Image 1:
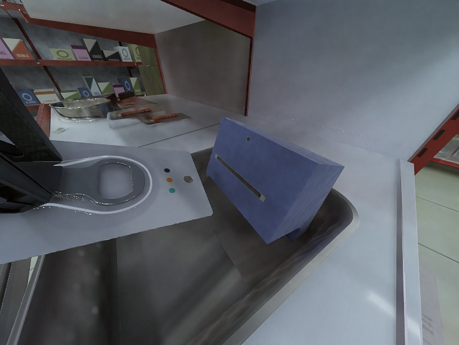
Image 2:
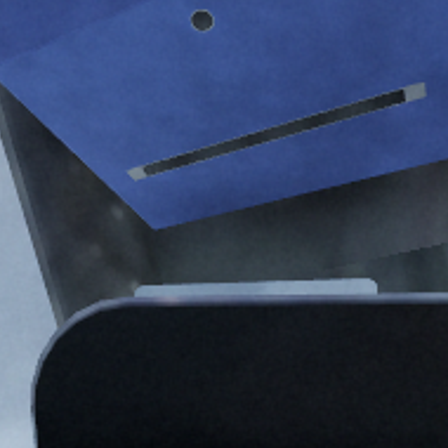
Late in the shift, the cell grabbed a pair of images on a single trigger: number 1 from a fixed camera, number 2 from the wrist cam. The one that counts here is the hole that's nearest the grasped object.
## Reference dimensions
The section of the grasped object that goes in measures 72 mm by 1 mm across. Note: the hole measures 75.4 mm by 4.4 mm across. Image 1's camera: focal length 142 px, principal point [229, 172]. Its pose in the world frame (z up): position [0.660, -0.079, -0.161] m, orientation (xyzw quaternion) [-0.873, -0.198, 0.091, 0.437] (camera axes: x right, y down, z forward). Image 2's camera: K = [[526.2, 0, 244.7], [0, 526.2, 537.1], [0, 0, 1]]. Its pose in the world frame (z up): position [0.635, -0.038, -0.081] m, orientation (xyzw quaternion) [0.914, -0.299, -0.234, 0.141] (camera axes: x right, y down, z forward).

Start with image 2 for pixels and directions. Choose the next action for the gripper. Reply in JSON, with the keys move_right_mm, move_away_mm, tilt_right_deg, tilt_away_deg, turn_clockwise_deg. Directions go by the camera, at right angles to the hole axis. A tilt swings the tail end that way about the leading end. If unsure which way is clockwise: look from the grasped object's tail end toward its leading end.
{"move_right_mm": 2.2, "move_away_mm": -10.7, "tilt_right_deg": 0, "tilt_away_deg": 0, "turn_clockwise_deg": -19}
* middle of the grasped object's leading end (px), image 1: [199, 178]
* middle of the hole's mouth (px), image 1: [235, 173]
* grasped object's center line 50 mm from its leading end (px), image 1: [134, 181]
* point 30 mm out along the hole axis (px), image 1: [209, 173]
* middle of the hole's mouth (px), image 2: [261, 137]
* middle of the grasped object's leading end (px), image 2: [254, 282]
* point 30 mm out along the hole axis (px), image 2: [262, 248]
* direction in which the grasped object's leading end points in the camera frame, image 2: [-0.01, -1.00, -0.04]
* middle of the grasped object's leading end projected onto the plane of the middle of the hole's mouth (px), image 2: [253, 163]
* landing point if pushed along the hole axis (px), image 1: [229, 177]
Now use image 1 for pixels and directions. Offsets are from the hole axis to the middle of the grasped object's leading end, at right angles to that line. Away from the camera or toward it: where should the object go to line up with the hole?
Toward it
